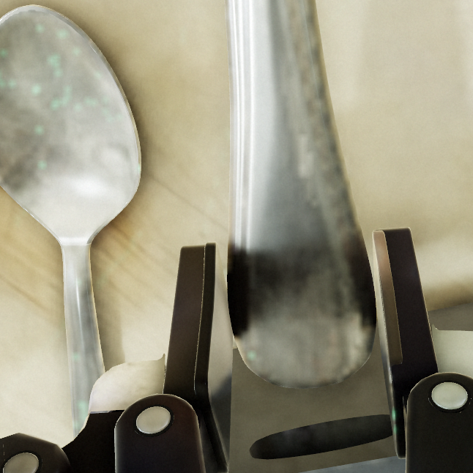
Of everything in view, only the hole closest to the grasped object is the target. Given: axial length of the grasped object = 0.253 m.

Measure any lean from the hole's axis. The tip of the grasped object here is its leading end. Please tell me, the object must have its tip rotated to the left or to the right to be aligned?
To the right.
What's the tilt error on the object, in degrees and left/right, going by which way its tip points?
7.7° left
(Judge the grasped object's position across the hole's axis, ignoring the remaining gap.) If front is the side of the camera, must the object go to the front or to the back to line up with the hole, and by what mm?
To the front, 2.3 mm.
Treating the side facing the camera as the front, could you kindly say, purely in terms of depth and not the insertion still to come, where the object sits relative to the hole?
Behind it
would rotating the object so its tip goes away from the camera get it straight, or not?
no
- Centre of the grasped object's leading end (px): (310, 385)
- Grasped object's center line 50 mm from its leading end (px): (285, 148)
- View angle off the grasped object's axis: 54.7°
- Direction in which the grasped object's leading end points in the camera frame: [0.09, 0.89, 0.44]
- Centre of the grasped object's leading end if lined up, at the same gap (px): (313, 391)
